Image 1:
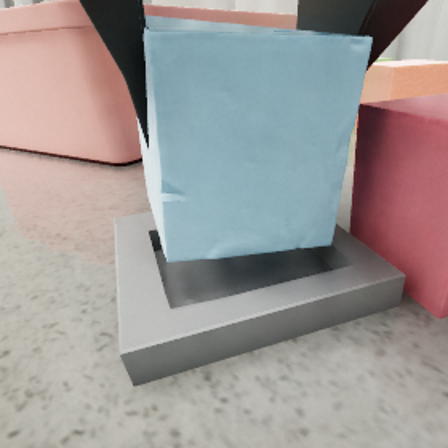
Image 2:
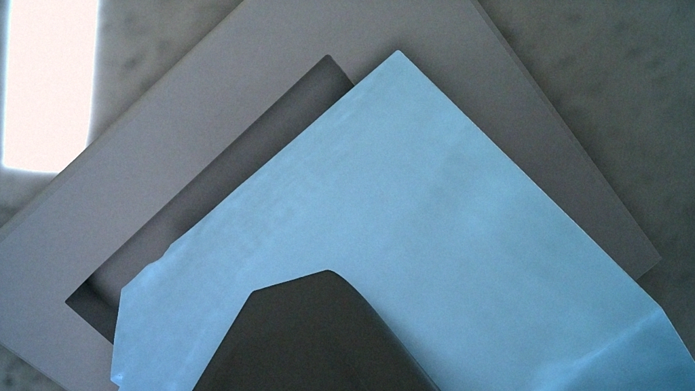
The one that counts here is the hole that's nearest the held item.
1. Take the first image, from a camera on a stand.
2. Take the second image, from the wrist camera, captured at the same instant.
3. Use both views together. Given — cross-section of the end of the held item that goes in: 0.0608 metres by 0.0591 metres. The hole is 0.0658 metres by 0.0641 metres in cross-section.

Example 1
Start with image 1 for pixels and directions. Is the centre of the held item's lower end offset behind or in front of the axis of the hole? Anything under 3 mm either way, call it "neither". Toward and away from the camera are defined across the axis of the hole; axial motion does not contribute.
Behind
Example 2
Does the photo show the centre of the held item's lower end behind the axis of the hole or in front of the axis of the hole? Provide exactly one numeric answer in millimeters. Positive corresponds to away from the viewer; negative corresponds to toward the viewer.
10.1
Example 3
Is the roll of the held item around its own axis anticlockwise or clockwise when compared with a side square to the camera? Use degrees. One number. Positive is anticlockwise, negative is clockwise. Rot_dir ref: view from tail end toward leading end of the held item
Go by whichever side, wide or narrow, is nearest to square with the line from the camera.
15
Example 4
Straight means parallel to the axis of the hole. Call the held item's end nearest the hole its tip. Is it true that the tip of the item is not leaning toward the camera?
Yes
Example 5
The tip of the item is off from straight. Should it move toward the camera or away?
toward
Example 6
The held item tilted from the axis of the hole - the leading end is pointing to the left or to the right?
Left
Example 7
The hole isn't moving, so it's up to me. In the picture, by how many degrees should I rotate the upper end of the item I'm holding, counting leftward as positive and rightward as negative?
7°
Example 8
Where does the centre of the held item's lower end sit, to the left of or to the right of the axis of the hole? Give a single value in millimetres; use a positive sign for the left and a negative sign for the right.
1.8
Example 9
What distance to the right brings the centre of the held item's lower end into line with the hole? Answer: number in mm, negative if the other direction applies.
1.8
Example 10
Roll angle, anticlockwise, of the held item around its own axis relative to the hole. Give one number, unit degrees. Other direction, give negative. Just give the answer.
-1
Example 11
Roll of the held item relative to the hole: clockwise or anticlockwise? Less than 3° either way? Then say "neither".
neither
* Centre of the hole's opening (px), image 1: (240, 246)
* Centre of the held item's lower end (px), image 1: (232, 218)
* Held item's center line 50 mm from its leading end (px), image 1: (233, 71)
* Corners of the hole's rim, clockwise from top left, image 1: (148, 230), (285, 205), (354, 264), (167, 312)
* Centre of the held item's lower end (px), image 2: (365, 286)
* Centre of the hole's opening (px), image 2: (314, 300)
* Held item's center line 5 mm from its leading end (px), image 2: (371, 304)
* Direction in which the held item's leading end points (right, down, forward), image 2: [-0.19, -0.46, 0.87]
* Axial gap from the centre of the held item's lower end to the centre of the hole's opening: 7.5 mm
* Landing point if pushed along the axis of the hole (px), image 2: (357, 267)
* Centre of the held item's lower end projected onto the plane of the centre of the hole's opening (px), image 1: (234, 235)
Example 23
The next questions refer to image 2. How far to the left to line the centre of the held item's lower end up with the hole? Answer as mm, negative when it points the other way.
9.5
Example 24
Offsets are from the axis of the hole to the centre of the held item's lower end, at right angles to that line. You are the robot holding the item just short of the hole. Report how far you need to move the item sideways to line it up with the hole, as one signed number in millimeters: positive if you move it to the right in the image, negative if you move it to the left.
-9.5 mm
